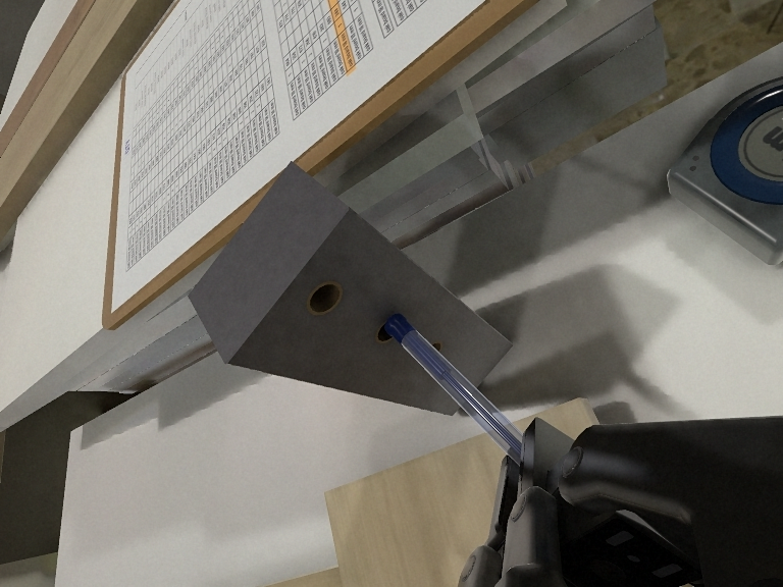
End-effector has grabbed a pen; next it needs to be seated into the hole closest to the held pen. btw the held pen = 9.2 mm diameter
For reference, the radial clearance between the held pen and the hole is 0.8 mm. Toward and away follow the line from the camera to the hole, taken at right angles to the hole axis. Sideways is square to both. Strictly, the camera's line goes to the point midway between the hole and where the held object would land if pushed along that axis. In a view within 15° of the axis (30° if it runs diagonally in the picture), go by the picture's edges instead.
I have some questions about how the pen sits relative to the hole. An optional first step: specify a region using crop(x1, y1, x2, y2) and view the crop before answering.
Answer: crop(340, 260, 450, 370)
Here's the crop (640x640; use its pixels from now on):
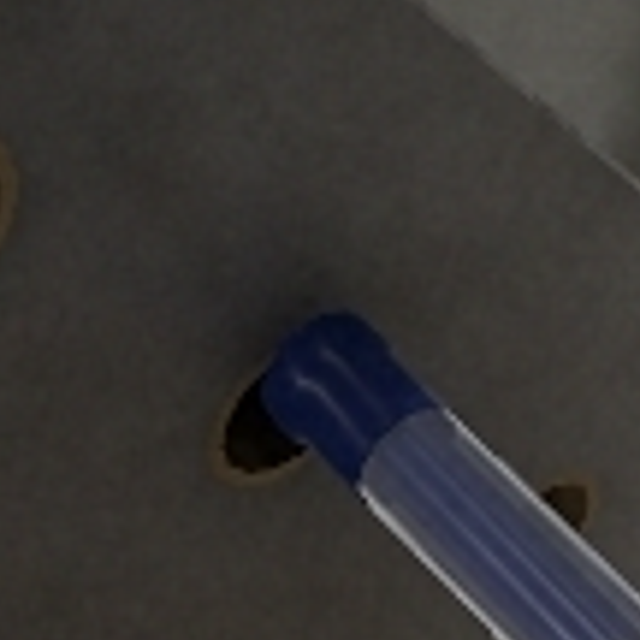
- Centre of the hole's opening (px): (287, 410)
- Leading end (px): (315, 364)
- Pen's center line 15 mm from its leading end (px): (456, 506)
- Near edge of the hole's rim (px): (255, 379)
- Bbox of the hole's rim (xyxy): [223, 346, 349, 473]
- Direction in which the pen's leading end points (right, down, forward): [-0.58, -0.55, 0.60]
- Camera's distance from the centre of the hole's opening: 16.4 cm
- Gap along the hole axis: 1.2 mm
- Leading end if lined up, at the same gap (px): (297, 421)
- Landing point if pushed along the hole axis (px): (305, 354)
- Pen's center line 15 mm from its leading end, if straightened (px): (458, 506)

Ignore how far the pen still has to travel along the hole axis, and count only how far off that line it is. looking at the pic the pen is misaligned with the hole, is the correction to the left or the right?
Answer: to the left

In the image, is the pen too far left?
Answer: No

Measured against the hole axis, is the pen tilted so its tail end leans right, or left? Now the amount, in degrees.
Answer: 0.2 degrees left

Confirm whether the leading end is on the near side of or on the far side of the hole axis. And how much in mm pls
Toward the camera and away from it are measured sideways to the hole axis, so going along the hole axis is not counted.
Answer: 3.3 mm to the near side

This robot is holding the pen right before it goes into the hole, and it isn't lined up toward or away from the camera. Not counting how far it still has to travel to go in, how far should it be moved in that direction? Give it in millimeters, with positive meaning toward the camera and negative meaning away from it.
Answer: -3.3 mm
